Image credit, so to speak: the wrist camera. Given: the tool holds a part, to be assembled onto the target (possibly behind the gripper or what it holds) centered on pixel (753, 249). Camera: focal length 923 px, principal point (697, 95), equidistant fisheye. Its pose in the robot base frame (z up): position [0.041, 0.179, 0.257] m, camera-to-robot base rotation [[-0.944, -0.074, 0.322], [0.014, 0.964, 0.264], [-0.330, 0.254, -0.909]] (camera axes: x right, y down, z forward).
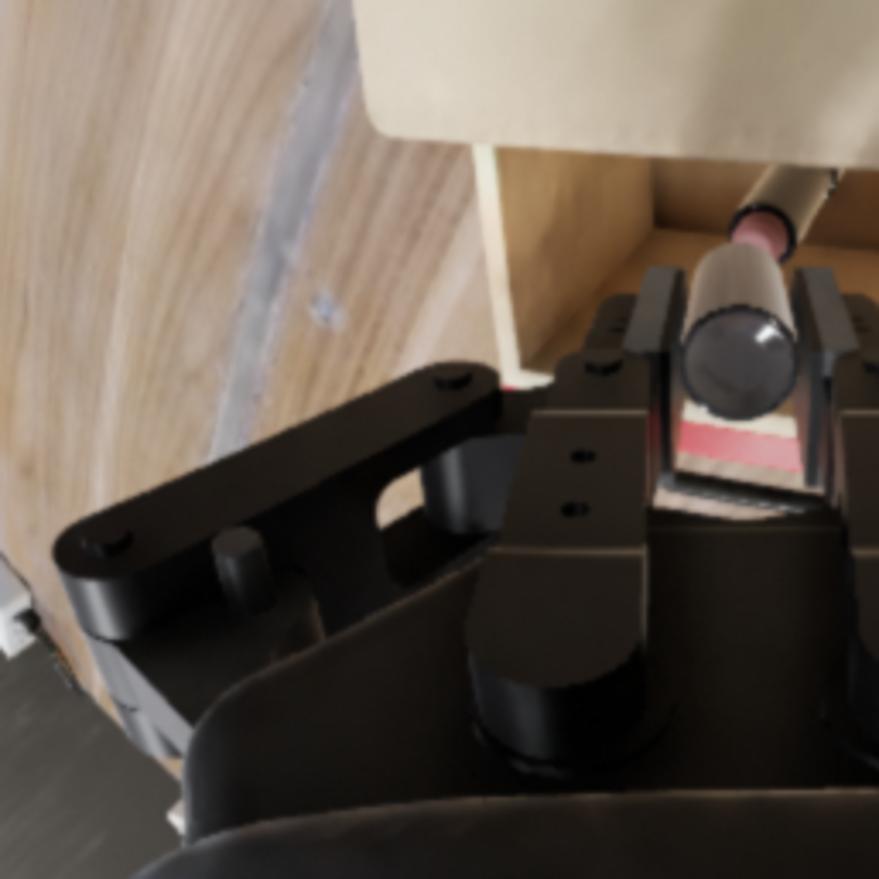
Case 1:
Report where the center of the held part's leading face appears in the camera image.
(737, 286)

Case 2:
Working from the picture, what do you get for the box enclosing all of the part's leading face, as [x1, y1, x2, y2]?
[692, 242, 782, 329]

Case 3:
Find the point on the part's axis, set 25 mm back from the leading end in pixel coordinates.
(738, 315)

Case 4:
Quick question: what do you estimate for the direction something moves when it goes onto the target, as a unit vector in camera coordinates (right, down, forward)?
[0.33, -0.25, 0.91]

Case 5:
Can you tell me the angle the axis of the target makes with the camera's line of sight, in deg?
29

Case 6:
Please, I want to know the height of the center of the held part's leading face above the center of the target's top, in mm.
12.5

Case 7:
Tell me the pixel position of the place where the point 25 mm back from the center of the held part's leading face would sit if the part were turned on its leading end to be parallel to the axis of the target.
(697, 345)

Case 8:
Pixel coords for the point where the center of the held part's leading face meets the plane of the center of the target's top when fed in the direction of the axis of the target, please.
(754, 261)

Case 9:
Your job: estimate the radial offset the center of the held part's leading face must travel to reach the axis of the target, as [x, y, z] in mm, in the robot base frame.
[0.3, -2.9, 0.0]

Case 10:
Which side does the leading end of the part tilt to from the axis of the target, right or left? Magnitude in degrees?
16 deg left

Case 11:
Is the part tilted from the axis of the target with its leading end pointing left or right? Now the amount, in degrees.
16 deg left

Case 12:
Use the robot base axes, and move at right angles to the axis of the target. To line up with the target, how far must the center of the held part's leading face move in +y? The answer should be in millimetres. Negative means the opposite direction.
-2.9

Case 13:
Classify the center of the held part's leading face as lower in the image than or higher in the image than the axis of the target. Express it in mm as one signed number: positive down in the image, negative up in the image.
+2.9

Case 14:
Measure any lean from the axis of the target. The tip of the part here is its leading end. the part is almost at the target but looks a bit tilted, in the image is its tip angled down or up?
its tip is angled down.

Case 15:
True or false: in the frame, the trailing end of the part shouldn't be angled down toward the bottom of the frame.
False

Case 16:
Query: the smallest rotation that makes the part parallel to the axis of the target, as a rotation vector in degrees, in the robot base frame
[-15, 17, 0]
